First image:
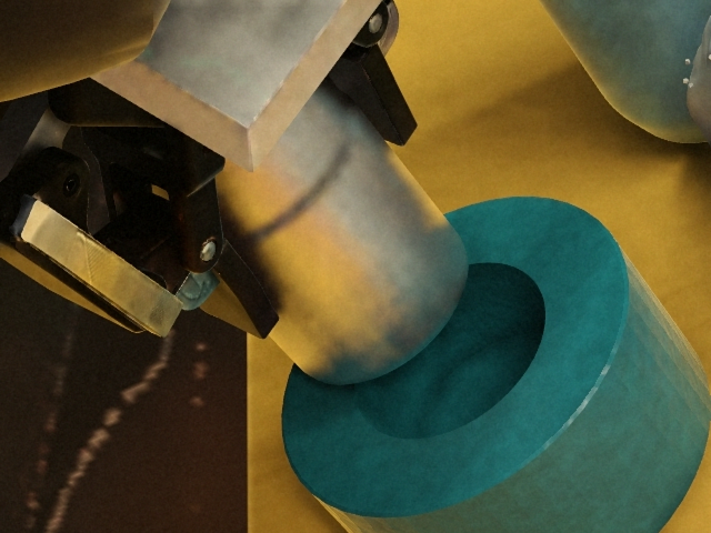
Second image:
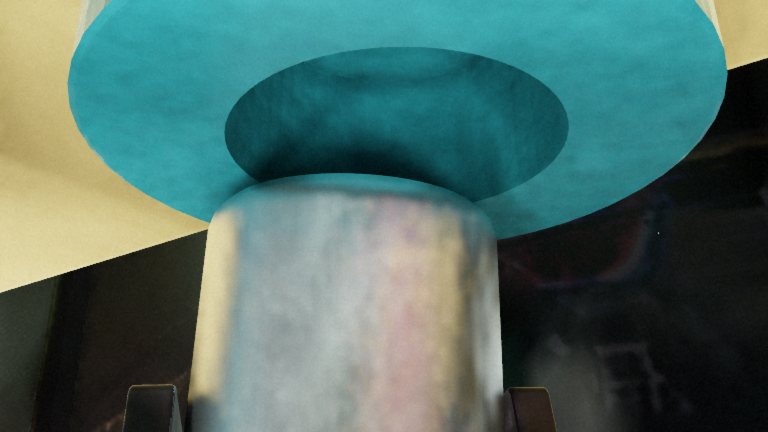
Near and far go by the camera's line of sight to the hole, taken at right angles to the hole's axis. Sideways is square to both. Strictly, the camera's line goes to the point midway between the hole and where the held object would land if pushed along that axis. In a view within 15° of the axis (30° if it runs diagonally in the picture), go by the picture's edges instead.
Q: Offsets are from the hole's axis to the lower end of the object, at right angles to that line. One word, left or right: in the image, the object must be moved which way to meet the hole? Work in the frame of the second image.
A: right

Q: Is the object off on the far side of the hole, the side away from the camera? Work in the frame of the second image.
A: Yes

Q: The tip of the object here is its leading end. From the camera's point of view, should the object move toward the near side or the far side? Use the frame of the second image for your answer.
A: Toward the near side.

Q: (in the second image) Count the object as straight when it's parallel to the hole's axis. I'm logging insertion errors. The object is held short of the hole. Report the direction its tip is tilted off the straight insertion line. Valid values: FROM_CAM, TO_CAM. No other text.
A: TO_CAM

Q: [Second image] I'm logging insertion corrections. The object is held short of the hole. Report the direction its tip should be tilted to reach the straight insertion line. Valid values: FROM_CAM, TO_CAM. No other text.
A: FROM_CAM

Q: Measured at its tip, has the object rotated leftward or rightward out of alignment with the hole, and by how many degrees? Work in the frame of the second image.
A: Rightward, 2.1°

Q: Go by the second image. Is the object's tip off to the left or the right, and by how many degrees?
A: The right, 2.1°
